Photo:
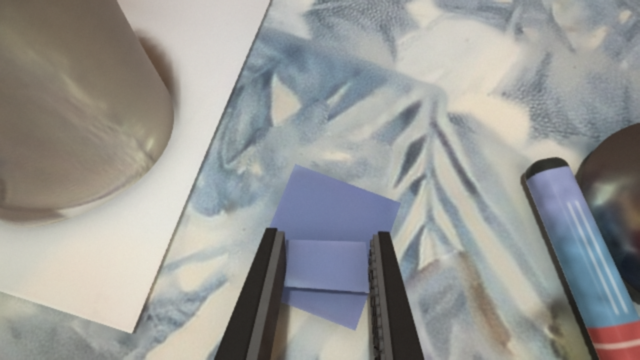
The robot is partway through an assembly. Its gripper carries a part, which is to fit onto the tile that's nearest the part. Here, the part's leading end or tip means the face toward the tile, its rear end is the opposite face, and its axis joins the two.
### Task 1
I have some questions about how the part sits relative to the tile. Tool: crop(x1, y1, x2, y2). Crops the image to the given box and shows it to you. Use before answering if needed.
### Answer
crop(190, 70, 480, 360)
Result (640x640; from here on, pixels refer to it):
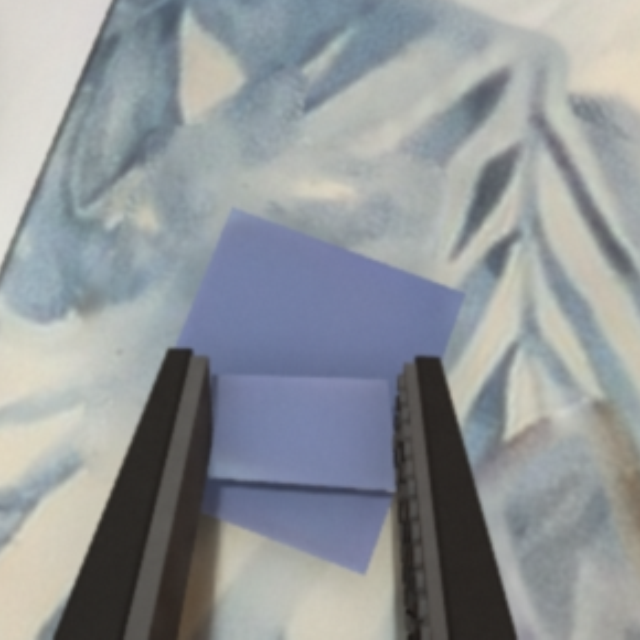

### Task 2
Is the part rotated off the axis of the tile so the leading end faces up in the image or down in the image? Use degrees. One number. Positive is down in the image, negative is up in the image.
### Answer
-1

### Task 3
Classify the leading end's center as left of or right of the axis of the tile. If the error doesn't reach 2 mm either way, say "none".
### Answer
none

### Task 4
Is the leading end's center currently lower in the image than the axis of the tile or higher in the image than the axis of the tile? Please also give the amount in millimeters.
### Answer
Lower, 12.5 mm

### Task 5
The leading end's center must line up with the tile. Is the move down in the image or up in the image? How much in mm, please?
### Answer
Up, 12.5 mm
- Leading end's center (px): (304, 432)
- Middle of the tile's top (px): (298, 379)
